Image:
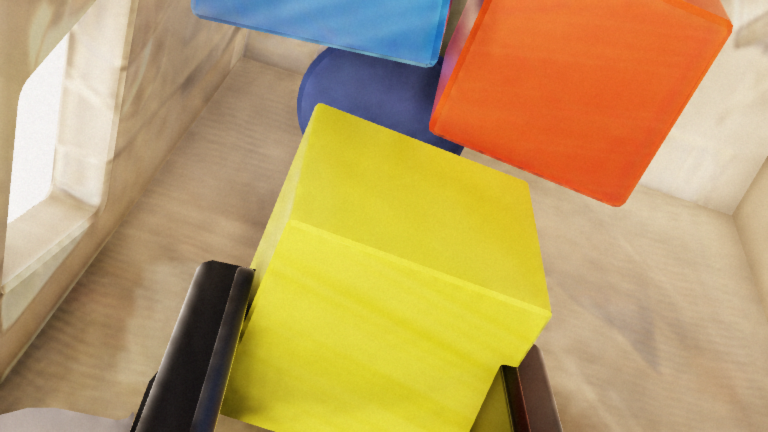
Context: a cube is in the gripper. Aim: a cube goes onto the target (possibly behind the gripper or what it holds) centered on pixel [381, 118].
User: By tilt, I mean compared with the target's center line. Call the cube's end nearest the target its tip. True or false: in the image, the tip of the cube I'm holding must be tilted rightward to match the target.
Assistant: True
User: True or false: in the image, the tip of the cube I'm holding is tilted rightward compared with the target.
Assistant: False
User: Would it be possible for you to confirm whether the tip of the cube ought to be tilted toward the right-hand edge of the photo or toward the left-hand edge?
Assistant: It ought to be tilted toward the right-hand edge.
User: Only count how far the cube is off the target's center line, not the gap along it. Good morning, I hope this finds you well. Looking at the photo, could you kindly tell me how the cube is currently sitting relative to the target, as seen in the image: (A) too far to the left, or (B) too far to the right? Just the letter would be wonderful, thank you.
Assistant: B
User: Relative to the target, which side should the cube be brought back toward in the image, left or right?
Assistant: Left
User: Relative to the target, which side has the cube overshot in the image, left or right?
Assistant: Right
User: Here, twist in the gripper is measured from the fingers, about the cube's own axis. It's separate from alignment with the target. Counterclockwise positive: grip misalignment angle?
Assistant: -6°
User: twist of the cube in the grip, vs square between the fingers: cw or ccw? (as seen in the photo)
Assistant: cw
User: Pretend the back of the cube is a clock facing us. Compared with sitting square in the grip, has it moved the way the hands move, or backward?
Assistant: It has moved the way the hands move, 6°.
